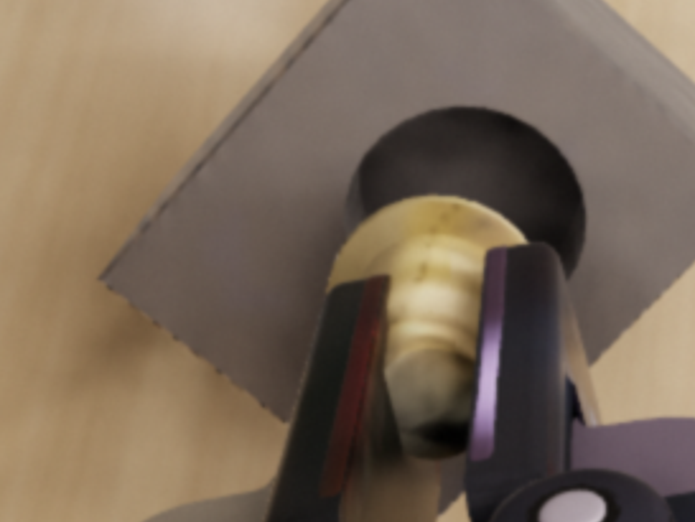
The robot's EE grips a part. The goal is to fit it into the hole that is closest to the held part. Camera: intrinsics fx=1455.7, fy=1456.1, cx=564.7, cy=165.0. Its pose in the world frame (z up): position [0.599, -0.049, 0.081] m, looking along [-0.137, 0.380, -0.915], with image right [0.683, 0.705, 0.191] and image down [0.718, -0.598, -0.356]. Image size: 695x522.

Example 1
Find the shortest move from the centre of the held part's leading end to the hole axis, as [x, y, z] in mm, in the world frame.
[-2.3, 4.8, 4.4]

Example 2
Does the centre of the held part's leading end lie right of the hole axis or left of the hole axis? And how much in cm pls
left, 0.16 cm

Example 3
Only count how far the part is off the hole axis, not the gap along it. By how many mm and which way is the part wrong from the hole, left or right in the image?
1.6 mm left

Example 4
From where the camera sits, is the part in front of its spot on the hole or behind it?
behind

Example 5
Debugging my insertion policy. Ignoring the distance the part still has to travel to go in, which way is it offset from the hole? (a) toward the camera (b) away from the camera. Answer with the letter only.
b

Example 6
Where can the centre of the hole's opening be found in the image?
(465, 222)

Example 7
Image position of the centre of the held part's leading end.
(437, 299)

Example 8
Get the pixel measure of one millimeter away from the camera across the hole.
9.6

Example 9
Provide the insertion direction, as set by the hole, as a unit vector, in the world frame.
[-0.37, 0.53, -0.76]

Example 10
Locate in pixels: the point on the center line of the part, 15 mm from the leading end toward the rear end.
(426, 364)

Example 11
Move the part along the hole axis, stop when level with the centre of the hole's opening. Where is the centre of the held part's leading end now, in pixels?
(440, 283)

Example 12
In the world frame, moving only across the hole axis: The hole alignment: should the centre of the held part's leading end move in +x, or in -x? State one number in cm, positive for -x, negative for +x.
0.23

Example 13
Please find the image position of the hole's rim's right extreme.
(585, 240)

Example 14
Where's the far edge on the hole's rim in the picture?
(449, 332)

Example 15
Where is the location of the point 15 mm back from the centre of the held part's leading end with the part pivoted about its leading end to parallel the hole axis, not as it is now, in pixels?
(426, 368)

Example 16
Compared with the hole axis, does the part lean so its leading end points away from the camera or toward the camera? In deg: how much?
away, 1°
